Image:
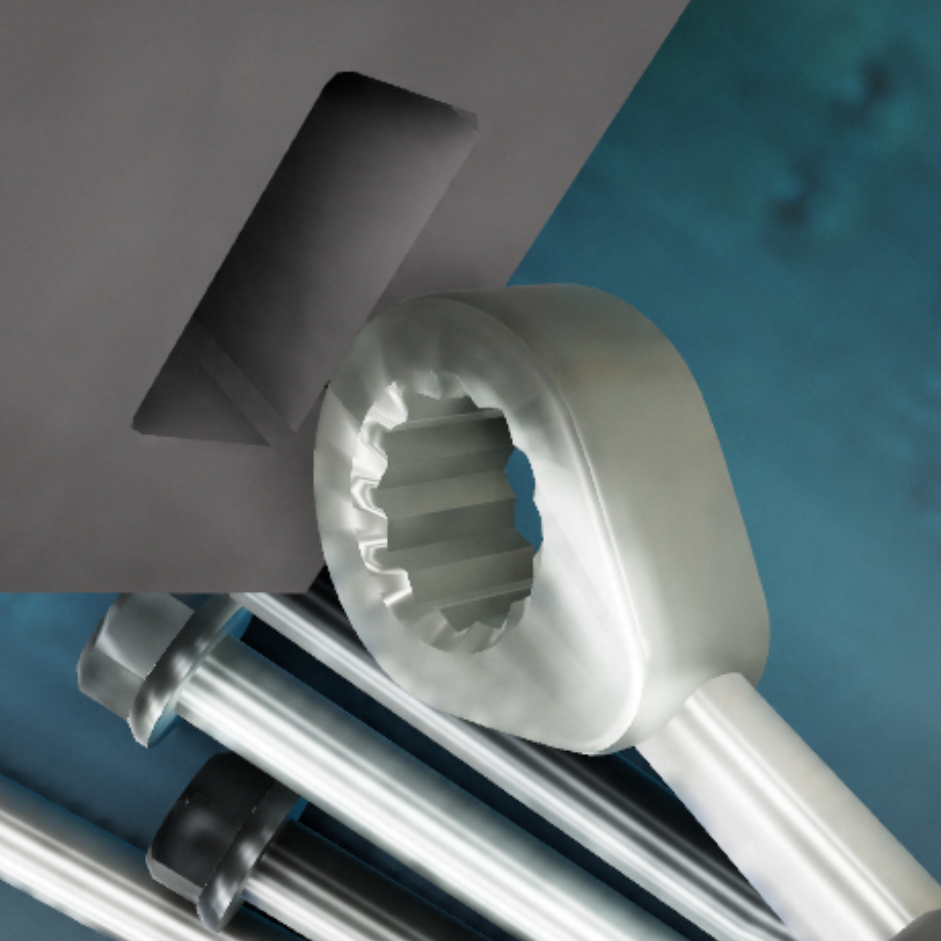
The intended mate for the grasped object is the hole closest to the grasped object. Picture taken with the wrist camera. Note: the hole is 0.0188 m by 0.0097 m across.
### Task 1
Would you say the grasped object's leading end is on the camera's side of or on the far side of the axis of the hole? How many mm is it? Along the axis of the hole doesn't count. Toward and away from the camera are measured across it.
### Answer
0.0 mm
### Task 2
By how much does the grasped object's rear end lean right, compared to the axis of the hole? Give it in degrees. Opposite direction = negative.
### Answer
0
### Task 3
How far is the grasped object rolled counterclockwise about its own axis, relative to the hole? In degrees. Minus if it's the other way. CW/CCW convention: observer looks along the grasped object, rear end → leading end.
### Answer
+14
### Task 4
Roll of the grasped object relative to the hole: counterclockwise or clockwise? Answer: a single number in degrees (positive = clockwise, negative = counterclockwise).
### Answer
-14
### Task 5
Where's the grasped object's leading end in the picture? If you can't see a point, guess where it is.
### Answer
[398, 369]
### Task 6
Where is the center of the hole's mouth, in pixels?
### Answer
[309, 274]
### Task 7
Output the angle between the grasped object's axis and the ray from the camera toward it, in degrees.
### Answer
55°
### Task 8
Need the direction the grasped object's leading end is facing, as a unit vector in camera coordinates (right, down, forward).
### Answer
[-0.63, -0.67, 0.39]
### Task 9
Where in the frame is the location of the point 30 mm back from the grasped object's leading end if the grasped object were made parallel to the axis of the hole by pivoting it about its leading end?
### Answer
[869, 881]
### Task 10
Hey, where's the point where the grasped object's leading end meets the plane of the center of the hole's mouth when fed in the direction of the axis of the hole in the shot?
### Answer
[310, 273]
